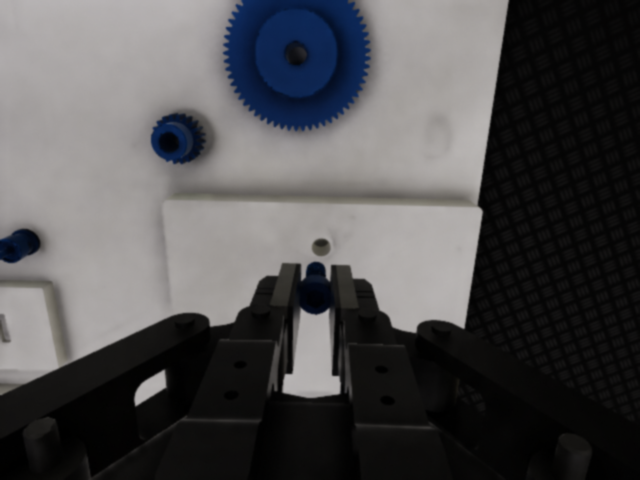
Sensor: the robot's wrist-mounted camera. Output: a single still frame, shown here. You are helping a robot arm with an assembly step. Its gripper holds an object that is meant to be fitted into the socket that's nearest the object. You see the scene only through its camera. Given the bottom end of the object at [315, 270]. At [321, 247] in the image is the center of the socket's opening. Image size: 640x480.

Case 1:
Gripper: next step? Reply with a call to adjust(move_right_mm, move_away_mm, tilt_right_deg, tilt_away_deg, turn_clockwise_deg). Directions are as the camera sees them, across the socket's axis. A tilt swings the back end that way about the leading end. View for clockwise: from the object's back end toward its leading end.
adjust(2.6, 2.0, 0, 2, 0)
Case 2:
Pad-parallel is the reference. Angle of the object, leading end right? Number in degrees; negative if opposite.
-1
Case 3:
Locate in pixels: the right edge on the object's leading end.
[325, 270]
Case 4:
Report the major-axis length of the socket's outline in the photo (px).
19
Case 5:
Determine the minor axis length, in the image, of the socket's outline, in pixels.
17
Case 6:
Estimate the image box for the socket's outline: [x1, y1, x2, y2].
[311, 238, 330, 256]
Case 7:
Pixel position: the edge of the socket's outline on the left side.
[311, 247]
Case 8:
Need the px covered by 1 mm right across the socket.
2.1
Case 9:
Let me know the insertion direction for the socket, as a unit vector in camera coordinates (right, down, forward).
[-0.01, -0.33, 0.94]
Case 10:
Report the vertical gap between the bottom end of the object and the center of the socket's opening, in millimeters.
32
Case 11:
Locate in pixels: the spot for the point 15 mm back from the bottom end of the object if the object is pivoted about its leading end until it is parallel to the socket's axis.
[315, 285]
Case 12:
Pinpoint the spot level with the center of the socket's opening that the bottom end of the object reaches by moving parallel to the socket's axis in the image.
[315, 243]
